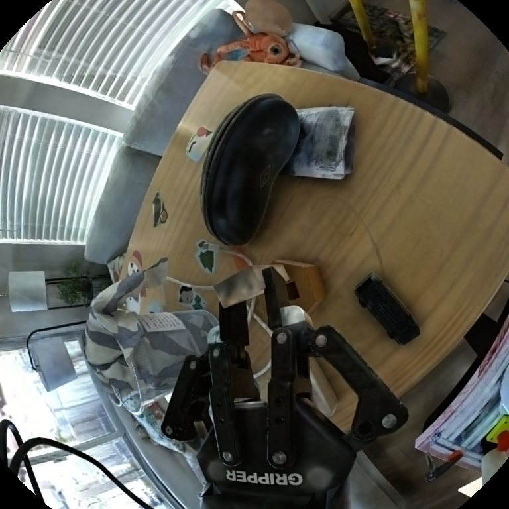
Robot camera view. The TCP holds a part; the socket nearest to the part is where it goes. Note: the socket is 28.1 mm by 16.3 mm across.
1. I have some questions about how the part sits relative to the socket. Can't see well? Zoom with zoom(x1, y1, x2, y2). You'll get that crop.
zoom(160, 190, 340, 370)
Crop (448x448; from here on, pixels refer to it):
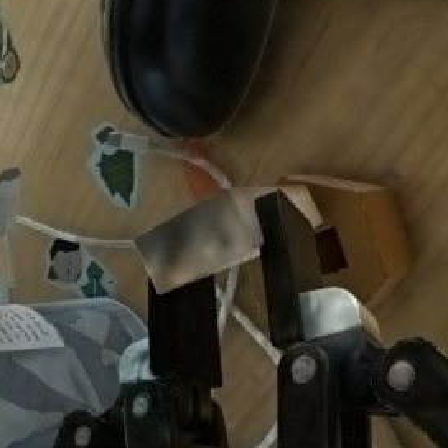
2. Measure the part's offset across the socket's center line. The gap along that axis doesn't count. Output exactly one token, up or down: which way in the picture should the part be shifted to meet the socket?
down
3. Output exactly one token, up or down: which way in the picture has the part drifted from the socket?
up
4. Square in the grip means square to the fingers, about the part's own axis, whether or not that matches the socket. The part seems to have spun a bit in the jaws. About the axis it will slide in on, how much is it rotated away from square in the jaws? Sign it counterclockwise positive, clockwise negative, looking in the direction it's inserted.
8°
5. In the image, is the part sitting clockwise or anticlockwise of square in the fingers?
anticlockwise
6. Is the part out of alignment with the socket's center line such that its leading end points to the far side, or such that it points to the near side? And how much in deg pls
Far side, 14°
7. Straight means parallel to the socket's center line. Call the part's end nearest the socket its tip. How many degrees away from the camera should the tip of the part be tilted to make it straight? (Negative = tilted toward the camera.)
-14°
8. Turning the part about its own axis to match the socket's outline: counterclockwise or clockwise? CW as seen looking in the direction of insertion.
Clockwise
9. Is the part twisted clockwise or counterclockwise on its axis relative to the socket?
Counterclockwise
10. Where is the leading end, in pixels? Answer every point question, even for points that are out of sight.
[282, 220]
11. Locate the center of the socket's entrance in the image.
[306, 258]
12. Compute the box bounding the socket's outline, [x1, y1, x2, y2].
[268, 224, 348, 289]
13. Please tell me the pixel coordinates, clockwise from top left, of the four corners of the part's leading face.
[241, 219], [305, 184], [324, 222], [259, 255]
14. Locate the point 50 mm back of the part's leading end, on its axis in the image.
[230, 233]
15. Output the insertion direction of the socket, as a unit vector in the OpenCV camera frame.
[0.56, 0.01, 0.83]
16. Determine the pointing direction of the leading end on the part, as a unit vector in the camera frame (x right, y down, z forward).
[0.35, 0.04, 0.94]
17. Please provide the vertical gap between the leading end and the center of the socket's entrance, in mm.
6.5 mm
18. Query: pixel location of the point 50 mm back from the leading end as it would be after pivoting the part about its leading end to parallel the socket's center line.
[191, 236]
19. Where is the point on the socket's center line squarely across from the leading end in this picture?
[298, 260]
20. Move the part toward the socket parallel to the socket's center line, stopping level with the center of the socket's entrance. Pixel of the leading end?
[291, 219]
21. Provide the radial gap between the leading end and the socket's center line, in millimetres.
14.9 mm
